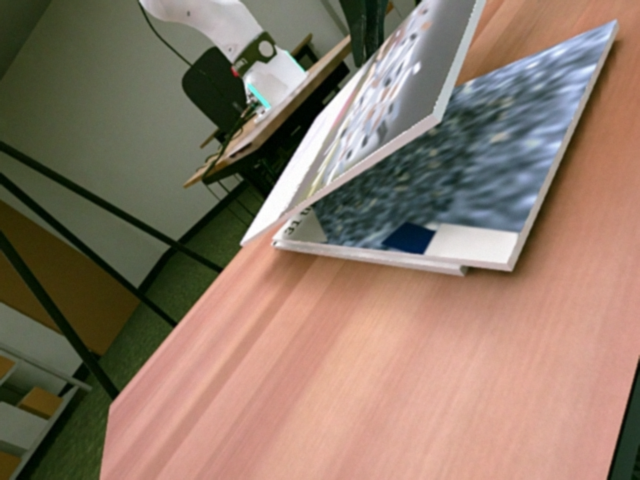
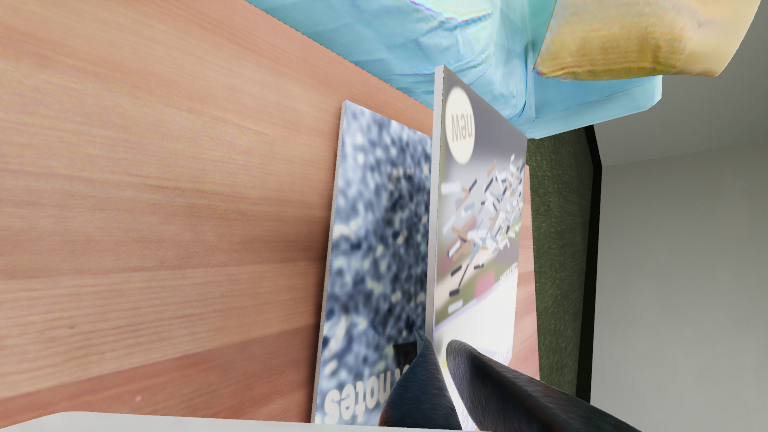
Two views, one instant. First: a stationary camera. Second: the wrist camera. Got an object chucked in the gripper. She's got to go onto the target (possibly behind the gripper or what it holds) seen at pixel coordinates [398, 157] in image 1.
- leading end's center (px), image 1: [344, 122]
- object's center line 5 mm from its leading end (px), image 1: [339, 118]
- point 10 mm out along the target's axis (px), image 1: [392, 148]
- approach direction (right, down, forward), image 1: [0.65, 0.65, 0.40]
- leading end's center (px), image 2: [486, 272]
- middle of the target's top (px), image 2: [419, 261]
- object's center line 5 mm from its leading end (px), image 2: [492, 274]
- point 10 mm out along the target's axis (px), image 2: [428, 262]
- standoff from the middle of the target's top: 57.3 mm
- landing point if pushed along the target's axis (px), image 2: [431, 266]
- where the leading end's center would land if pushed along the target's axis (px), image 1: [383, 172]

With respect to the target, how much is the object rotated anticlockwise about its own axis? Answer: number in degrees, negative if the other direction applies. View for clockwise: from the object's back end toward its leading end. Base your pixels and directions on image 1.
10

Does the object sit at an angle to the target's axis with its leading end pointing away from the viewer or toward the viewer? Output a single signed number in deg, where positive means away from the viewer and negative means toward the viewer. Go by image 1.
-1

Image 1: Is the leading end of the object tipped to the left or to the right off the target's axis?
right

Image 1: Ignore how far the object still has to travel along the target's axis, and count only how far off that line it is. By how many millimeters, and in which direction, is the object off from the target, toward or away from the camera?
7.9 mm toward the camera

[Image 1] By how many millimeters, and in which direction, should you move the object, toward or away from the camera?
7.9 mm away from the camera

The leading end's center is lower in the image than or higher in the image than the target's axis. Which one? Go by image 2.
lower

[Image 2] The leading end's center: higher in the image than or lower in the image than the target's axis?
lower

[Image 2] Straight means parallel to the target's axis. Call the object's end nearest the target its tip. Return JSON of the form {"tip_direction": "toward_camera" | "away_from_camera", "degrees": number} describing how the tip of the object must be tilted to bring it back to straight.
{"tip_direction": "away_from_camera", "degrees": 9}

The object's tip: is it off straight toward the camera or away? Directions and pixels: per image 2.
Toward, by 9°.

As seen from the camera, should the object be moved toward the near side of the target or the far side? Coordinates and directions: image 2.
near
